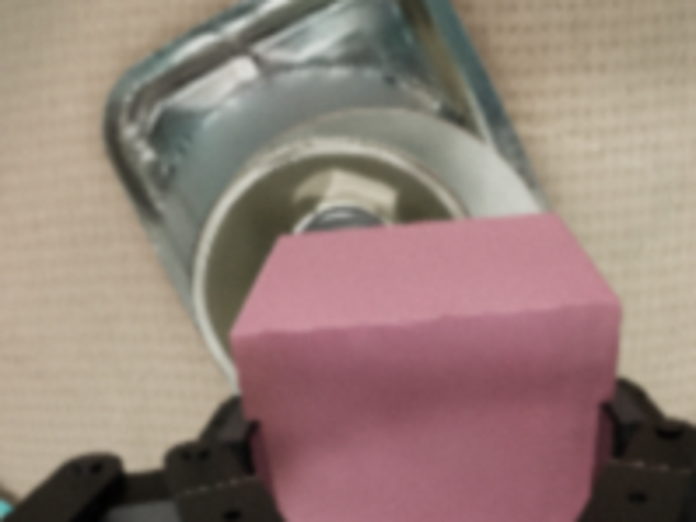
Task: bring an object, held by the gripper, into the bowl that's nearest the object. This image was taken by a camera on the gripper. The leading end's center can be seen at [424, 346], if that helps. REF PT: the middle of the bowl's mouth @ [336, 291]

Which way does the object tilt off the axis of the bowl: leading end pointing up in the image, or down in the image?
up
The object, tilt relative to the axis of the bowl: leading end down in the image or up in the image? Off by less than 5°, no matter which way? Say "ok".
up
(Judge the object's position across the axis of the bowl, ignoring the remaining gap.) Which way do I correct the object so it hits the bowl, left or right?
left
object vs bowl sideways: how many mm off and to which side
34.5 mm, right
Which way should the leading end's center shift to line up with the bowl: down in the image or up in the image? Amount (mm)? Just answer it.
16.9 mm down
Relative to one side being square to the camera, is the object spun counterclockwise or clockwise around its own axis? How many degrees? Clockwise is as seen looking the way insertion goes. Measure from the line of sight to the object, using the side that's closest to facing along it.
0°
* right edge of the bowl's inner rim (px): [476, 290]
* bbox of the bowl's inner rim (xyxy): [203, 151, 475, 417]
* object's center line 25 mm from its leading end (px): [427, 395]
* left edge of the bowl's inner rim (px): [202, 290]
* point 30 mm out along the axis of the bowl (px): [330, 310]
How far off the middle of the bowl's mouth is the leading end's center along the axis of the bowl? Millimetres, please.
Hard to tell from this far: roughly 95 to 127 mm. A closer look would settle it.
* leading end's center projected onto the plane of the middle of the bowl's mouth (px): [414, 253]
